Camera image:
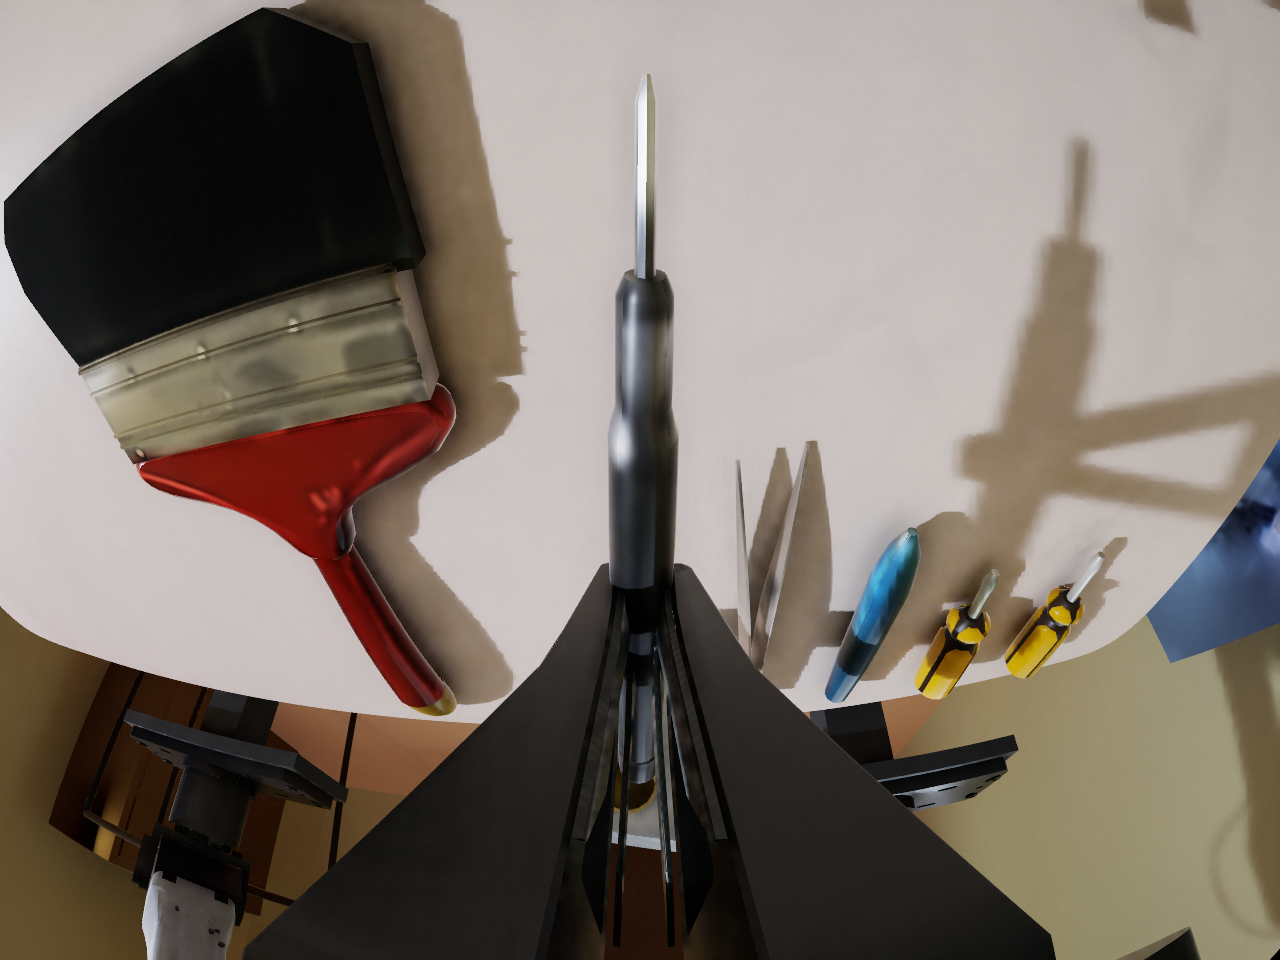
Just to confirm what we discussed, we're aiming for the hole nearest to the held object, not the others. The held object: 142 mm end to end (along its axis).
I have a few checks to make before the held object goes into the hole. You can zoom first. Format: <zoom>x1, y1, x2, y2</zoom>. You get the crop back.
<zoom>560, 680, 710, 830</zoom>
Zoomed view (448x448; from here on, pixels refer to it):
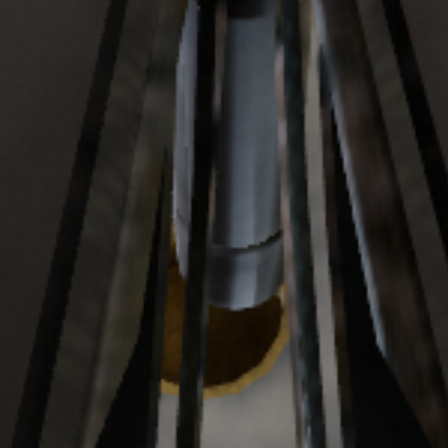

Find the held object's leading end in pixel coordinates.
x=235, y=255

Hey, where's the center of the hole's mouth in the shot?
x=200, y=304

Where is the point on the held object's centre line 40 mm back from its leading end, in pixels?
x=238, y=17

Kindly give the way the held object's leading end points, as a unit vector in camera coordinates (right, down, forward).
[-0.01, 0.79, 0.61]

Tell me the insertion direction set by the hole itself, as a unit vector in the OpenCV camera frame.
[0.06, 0.74, 0.68]

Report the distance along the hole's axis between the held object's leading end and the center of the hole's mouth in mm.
6.4 mm

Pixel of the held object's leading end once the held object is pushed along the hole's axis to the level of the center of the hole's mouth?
x=239, y=277

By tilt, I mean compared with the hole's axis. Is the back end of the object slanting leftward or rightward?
It slants rightward.

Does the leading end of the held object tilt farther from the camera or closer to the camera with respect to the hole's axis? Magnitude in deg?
Closer, 4.1°

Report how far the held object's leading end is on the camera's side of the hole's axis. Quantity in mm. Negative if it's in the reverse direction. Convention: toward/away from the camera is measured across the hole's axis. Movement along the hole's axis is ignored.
-1.7

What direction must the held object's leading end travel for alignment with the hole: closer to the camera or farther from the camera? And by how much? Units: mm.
Closer, 1.7 mm

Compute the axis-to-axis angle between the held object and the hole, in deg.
6.1°
